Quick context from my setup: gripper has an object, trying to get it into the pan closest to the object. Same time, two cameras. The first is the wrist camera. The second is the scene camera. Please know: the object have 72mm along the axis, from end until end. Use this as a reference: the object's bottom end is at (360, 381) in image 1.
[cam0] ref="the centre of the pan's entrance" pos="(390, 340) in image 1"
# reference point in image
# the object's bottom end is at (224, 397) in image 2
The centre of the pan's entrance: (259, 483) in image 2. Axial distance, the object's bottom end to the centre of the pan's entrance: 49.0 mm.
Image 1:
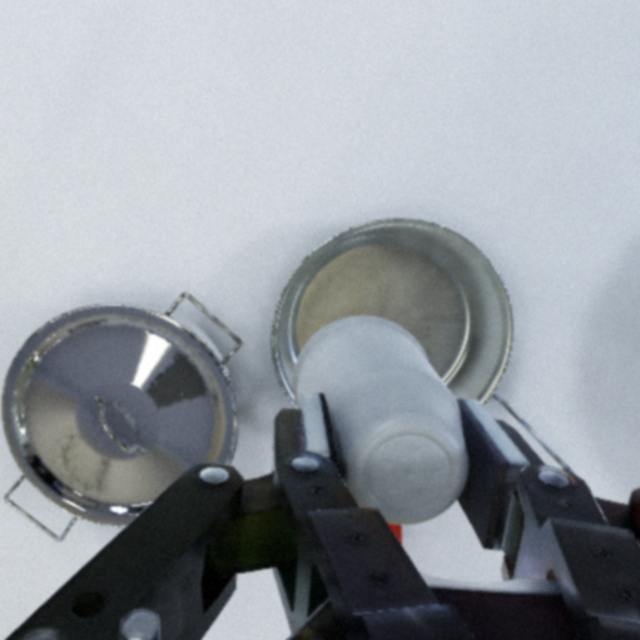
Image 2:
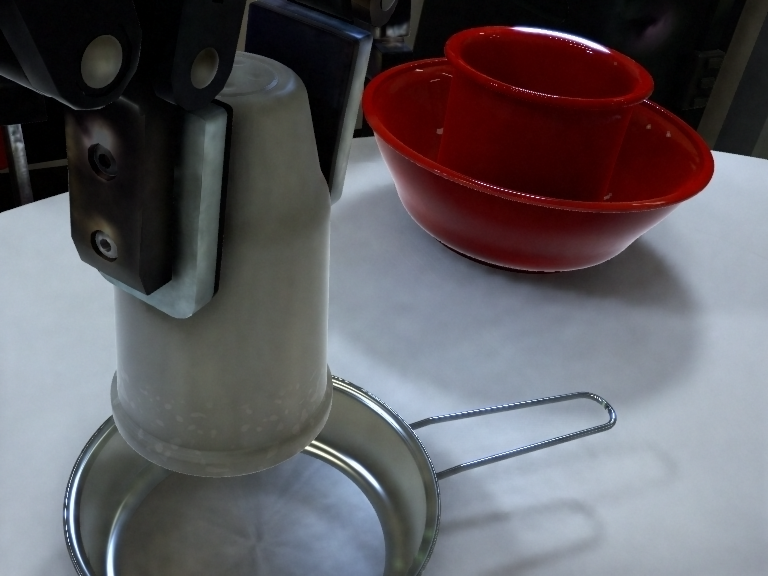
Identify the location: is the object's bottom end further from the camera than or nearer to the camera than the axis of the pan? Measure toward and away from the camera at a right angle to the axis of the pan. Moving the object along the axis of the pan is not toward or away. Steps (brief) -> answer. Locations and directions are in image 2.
Image 2: leading end at (224, 397), pan at (259, 483)
Image 1: leading end at (360, 381), pan at (390, 340)
Let g be the gap along the axis, d the offset away from image 2's camera, and s the offset to the right in image 2
s ≈ -8.9 mm
In image 2 it looks 17.8 mm out along the axis: 0.65 g + 0.76 d + 0.02 s = 17.8
In image 1 it looks -16.5 mm across the axis (right is positive): 0.99 d - 0.15 s = -16.5
Solving: g = 48.7 mm, d = -18.0 mm
So: Nearer

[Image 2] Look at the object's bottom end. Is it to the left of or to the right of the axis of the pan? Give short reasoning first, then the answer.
Leading end at (224, 397), pan at (259, 483)
Gap along the axis ≈ 49.0 mm
Pushed straight in, it lands at (223, 540)
Its miss has a component of 34.7 px to the left
Scale that way ≈ 3.91 px/mm
Offset = 34.7 / 3.91 = 8.9 mm
So: Left

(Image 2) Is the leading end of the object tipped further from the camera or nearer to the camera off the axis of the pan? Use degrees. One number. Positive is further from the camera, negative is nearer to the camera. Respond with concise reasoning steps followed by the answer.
If it were straight, the object would be seen about 46° from end-on
It's seen about 47° from end-on
Its back end leans 47 - 46 = 1° further from the camera, so its leading end points nearer to the camera
So: -1

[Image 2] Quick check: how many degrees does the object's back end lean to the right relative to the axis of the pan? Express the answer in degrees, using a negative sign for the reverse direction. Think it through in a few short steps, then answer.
Leading end at (224, 397)
50 mm back along its center line: (222, 191)
If it were straight, that would be at (227, 192)
The difference has a component of 4.3 px to the left
At about 5.73 px/mm, that's 4.3 / 5.73 = 0.8 mm
Its back end leans asin(0.8 / 50) = 1° that way, so its leading end points to the right
So: -1
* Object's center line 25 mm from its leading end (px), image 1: (372, 405)
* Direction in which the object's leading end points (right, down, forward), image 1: [0.06, -0.24, 0.97]
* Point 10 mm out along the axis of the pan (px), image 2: (261, 458)
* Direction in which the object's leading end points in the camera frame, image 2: [-0.11, 0.81, 0.57]
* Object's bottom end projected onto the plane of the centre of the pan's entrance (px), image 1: (341, 345)

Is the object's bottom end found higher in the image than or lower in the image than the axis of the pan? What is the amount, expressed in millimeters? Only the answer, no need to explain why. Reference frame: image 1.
2.4 mm lower

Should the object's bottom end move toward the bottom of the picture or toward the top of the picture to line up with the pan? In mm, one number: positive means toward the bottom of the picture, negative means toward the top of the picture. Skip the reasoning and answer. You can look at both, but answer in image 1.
-2.4
